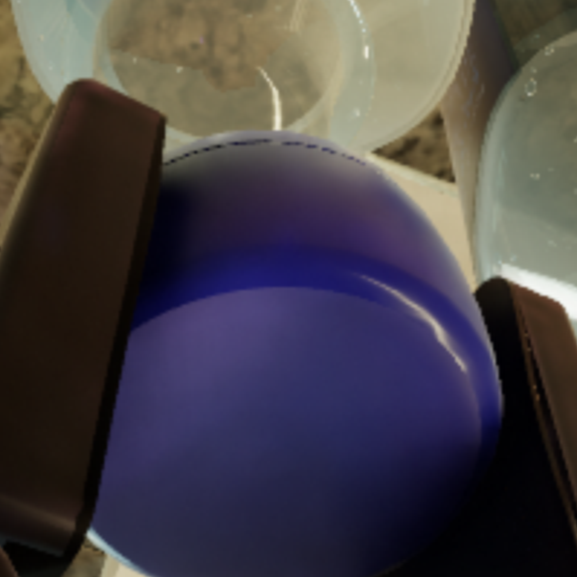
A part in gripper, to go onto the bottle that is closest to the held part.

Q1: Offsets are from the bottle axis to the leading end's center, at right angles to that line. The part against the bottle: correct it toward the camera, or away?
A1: toward the camera
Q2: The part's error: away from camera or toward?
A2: Away from the camera.
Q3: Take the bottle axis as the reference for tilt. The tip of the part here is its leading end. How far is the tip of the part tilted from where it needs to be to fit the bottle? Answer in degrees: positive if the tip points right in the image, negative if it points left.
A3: -4.2°
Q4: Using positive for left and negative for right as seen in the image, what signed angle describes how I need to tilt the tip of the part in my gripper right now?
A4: -4.2°
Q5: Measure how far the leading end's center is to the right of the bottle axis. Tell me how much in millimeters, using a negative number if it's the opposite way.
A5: 6
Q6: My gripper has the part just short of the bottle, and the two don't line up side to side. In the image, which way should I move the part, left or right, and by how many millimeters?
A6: Left, 6 mm
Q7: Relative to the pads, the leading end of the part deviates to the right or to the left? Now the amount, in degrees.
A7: 0.1° right
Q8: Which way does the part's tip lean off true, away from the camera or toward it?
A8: Away
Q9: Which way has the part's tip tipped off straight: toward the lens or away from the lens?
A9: Away from the lens, by 13.2°.
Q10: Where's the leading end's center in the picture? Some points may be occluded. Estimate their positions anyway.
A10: (257, 289)
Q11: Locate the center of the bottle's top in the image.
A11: (195, 177)
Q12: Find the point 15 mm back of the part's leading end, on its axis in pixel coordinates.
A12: (267, 399)
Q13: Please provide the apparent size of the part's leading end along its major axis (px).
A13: 355
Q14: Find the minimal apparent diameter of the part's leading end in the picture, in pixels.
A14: 302
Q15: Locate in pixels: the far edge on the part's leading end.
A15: (238, 428)
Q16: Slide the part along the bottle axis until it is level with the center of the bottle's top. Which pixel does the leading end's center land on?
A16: (264, 208)
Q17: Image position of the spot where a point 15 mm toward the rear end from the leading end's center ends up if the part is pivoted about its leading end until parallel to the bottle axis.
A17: (244, 433)
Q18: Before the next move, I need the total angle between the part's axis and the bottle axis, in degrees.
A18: 13.9
